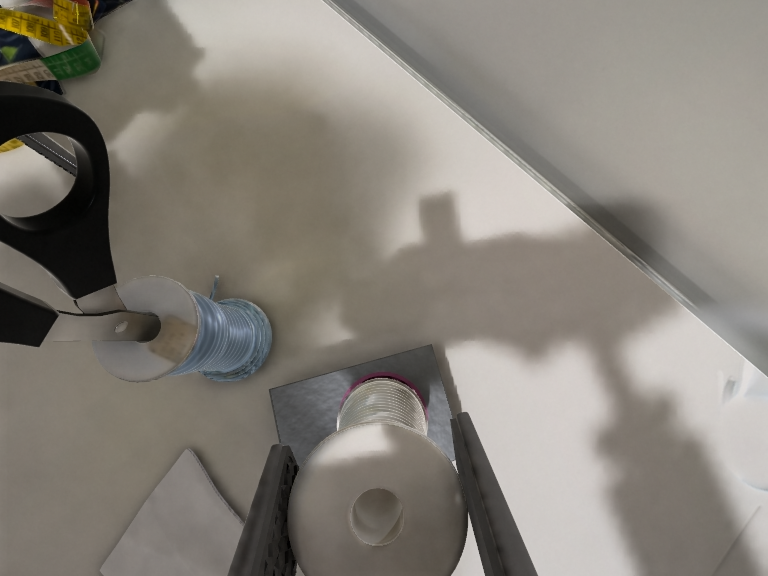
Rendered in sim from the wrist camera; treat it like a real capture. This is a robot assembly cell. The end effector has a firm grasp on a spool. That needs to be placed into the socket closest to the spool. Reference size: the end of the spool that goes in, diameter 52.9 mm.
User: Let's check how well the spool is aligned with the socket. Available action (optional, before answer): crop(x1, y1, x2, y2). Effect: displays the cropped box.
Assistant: crop(270, 340, 480, 550)
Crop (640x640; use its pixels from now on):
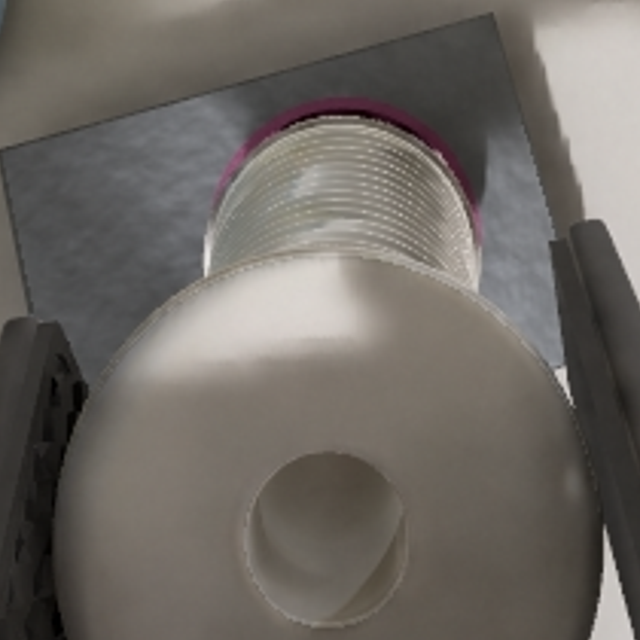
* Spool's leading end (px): (342, 256)
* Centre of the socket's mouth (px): (344, 237)
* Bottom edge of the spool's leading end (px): (342, 401)
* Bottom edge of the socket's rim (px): (344, 372)
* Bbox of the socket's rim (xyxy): [219, 108, 469, 372]
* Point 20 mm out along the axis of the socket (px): (344, 253)
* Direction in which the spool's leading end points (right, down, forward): [0.01, 0.12, 0.99]
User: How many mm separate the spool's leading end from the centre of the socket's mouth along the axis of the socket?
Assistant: Hard to tell when looking along the axis: about 14 to 40 mm. A side view would settle it.
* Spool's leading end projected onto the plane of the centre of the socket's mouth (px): (342, 234)
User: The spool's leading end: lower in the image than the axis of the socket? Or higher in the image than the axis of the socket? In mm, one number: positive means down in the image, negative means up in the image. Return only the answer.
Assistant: -1
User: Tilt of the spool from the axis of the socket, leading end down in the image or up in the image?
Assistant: Up
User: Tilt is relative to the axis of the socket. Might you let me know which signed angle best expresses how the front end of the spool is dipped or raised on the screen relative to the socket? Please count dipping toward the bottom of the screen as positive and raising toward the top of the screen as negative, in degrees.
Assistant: -4.7°
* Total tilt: 4.8°
